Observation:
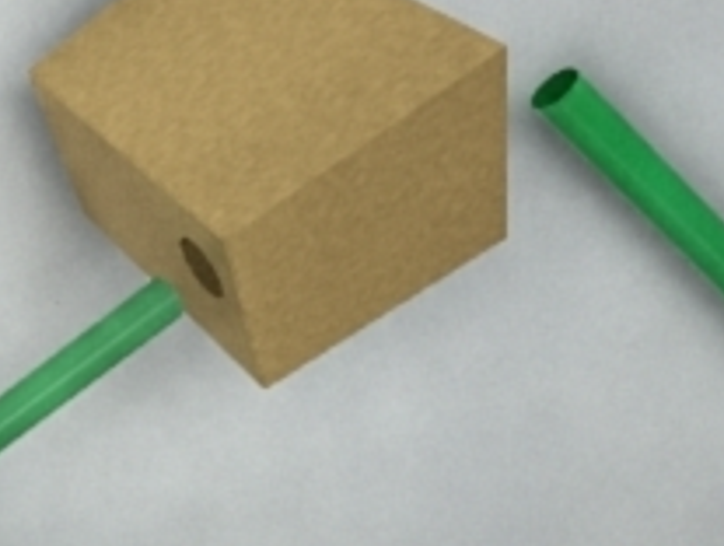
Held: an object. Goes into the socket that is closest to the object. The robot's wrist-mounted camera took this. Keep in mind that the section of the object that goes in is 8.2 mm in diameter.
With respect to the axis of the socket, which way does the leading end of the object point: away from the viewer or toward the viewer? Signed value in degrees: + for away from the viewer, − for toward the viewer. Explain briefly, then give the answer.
If it were straight, the object would be seen about 78° from end-on
It's seen about 68° from end-on
Its tail end leans 78 - 68 = 10° toward the viewer, so its leading end points away from the viewer
Answer: +10
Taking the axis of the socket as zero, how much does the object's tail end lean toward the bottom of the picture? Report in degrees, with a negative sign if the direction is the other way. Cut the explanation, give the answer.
+2
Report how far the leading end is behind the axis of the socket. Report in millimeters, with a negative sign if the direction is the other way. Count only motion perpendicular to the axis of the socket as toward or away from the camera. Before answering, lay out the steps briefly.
Leading end at (167, 297), socket at (201, 267)
Gap along the axis ≈ 5.8 mm
Pushed straight in, it lands at (200, 274)
Its miss has a component of 4.4 px away from the viewer
Scale that way ≈ 1.67 px/mm
Offset = 4.4 / 1.67 = 2.6 mm
Answer: +2.6
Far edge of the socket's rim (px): (193, 273)
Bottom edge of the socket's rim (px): (220, 298)
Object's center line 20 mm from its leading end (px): (65, 372)
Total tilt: 10°
